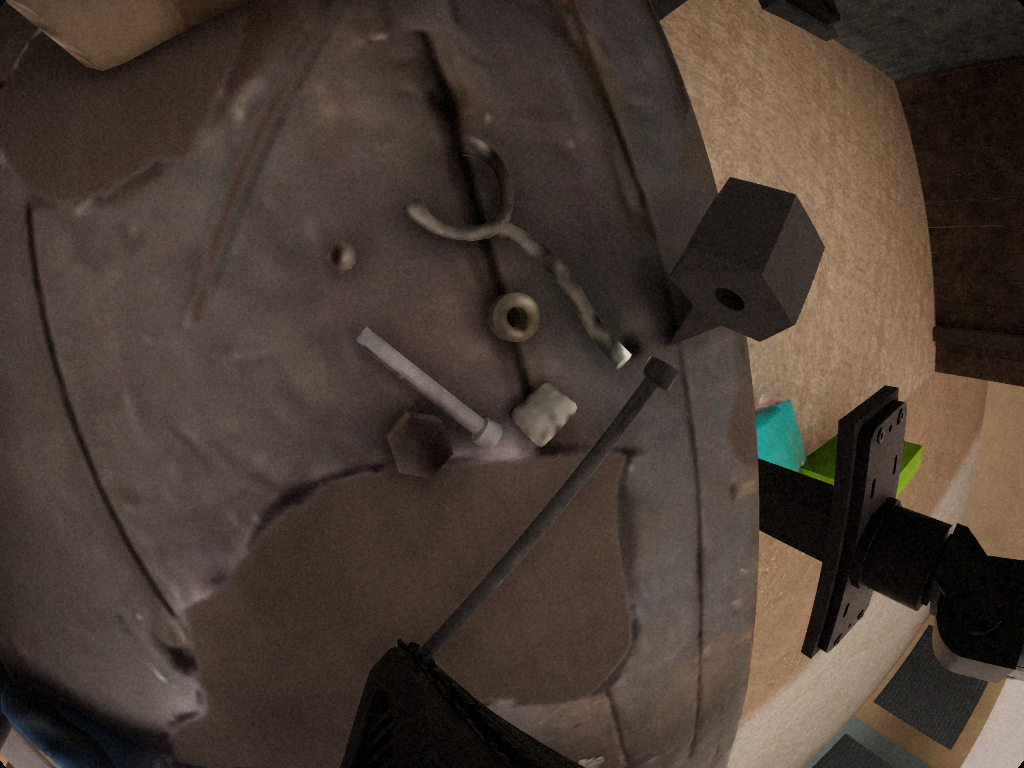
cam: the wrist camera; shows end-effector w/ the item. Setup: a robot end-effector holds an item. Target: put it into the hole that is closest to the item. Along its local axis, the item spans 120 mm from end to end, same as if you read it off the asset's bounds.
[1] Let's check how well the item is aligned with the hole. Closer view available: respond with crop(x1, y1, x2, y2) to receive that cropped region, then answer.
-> crop(560, 210, 840, 490)
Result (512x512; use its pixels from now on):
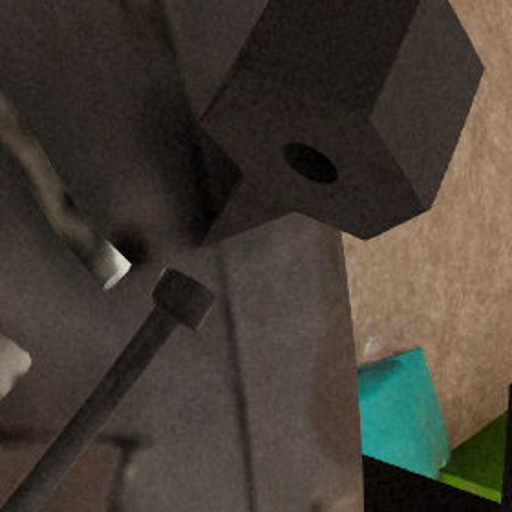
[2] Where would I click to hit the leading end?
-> (192, 281)
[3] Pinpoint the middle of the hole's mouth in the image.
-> (309, 163)
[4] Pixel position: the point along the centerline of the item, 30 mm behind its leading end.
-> (47, 479)
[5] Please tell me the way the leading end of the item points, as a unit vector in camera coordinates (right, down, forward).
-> [0.60, -0.80, -0.03]
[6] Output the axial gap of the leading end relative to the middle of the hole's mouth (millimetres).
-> 23 mm
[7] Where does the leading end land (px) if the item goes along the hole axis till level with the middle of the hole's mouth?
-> (273, 137)
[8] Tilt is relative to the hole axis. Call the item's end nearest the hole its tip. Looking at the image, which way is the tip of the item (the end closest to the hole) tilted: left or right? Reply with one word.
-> right
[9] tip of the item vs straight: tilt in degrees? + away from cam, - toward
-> -5.2°
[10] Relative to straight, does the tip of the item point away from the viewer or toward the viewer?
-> toward
